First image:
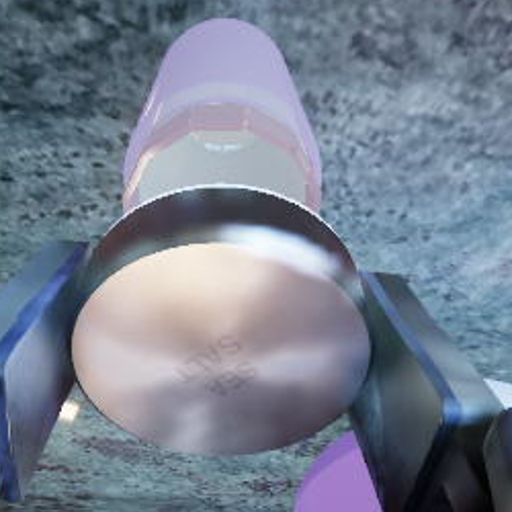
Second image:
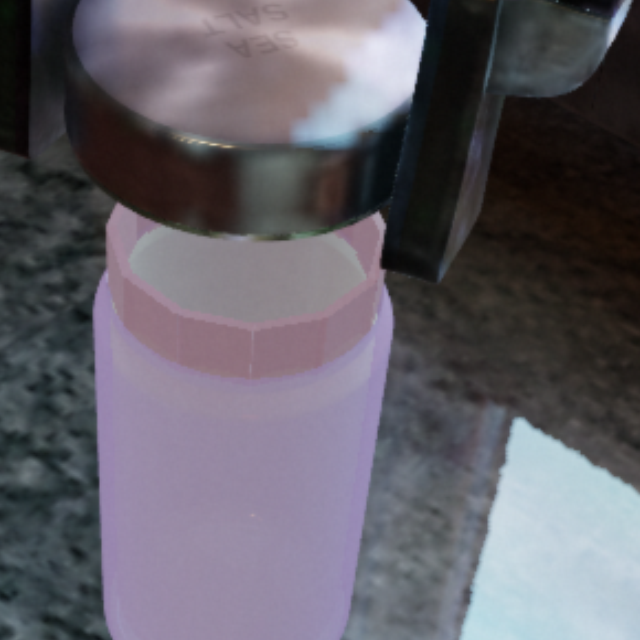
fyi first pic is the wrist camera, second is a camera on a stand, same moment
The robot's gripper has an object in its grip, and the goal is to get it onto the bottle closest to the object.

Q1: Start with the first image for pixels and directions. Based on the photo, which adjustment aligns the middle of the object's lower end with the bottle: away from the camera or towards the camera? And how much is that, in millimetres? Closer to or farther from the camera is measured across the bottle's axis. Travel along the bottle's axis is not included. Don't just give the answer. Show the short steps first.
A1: The first image: leading end at (220, 308), bottle at (221, 220)
The second image: leading end at (247, 125), bottle at (250, 229)
Let g be the gap along the axis, d the offset away from the first image's camera, and s the offset to the right in the first image
s ≈ 0.0 mm
In the first image it looks 14.4 mm out along the axis: 0.48 g + 0.87 d = 14.4
In the second image it looks 13.0 mm out along the axis: 0.75 g - 0.64 d - 0.16 s = 13.0
Solving: g = 21.4 mm, d = 4.8 mm
=> 4.8 mm towards
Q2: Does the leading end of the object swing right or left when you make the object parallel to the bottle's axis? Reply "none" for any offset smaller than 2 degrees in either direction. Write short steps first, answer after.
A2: Leading end at (220, 308)
10 mm back along its center line: (219, 350)
If it were straight, that would be at (219, 350)
The difference has a component of 0.1 px right
At about 6.67 px/mm, that's 0.1 / 6.67 = 0.0 mm
Its tail end leans asin(0.0 / 10) = 0° that way
=> none
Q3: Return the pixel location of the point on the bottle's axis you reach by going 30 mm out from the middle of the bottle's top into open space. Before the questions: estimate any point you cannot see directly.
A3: (219, 321)
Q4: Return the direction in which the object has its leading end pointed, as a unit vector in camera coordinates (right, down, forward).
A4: [0.03, -0.63, 0.78]
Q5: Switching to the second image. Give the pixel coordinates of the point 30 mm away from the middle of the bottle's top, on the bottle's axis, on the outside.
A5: (261, 48)
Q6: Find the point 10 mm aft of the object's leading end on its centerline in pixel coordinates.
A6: (251, 59)
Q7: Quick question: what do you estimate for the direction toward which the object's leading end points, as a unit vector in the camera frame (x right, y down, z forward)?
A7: [-0.13, 0.70, 0.70]
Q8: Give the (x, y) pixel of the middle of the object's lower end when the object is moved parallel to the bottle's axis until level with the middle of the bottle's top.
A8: (240, 251)
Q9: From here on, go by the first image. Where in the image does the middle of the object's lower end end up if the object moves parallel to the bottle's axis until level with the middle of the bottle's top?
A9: (220, 240)
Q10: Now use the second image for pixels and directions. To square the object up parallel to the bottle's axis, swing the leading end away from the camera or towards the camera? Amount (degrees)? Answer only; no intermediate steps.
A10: 0 degrees
